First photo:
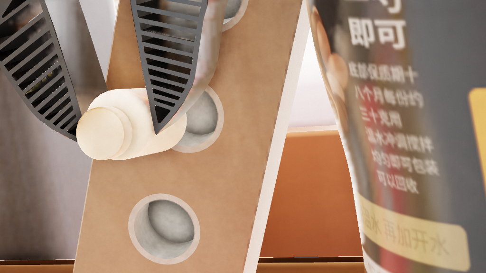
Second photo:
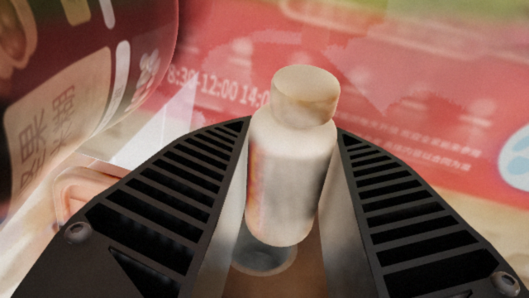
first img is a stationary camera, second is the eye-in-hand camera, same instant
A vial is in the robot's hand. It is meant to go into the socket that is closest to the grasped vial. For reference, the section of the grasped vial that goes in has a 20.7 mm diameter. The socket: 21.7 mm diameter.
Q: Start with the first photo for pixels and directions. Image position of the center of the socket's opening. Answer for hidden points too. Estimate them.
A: [186, 115]

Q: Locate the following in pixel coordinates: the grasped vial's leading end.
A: [157, 119]

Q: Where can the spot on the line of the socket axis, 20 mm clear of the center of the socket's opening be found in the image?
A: [169, 130]

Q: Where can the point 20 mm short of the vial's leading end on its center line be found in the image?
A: [136, 122]

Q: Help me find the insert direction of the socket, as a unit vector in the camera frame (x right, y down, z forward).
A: [0.22, -0.25, 0.94]

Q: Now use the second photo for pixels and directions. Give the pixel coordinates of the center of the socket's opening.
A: [259, 243]

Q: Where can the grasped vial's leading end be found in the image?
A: [278, 219]

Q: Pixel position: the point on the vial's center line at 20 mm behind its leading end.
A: [285, 175]

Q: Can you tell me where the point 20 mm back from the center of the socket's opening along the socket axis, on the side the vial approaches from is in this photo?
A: [265, 197]

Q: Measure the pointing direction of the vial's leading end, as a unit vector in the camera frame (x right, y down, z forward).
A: [-0.07, 0.73, 0.68]

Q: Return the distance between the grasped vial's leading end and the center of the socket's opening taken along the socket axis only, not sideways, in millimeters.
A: 15

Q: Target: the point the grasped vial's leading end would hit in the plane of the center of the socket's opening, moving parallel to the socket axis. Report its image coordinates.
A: [272, 252]

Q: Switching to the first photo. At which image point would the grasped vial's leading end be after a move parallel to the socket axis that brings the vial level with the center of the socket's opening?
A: [170, 108]

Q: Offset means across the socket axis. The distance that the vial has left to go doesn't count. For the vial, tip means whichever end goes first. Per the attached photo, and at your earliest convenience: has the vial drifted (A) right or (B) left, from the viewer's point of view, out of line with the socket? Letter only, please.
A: B

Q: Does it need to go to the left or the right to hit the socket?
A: right

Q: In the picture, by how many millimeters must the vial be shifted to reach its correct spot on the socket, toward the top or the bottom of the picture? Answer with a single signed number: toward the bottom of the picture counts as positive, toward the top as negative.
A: +2 mm

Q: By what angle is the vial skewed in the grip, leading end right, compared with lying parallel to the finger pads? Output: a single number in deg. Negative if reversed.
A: 0

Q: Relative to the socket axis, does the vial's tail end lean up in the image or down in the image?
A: up

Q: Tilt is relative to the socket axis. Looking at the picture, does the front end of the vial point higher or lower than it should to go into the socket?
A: lower

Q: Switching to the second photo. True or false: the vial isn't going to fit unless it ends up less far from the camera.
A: False

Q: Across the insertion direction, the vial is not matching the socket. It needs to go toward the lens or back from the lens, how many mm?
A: Back from the lens, 3 mm.
